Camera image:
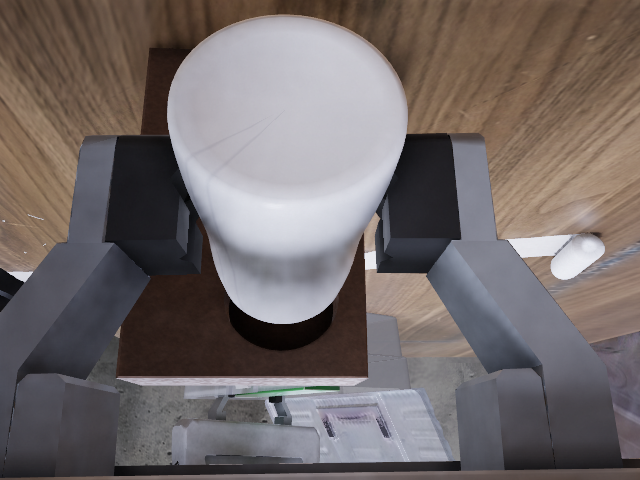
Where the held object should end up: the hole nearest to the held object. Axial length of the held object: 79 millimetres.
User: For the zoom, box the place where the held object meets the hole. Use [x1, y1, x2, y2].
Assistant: [140, 40, 520, 420]
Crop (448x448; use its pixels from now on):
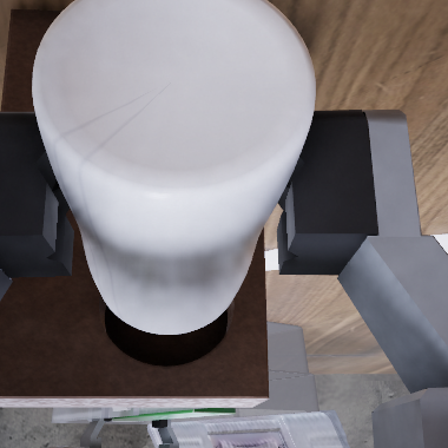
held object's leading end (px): [168, 271]
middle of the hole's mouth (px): [167, 303]
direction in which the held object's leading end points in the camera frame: [-0.07, 0.32, 0.95]
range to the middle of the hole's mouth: 16.4 cm
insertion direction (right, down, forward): [-0.07, 0.31, 0.95]
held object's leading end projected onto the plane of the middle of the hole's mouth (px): [167, 289]
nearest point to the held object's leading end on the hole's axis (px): [167, 286]
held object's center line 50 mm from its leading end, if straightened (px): [172, 184]
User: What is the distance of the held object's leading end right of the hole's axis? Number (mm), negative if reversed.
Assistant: +0.1
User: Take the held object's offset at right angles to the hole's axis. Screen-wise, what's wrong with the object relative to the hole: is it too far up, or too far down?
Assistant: It's too far up on the screen.
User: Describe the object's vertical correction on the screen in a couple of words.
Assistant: Move it down
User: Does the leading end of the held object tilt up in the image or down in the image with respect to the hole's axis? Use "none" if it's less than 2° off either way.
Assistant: none
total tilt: 1°
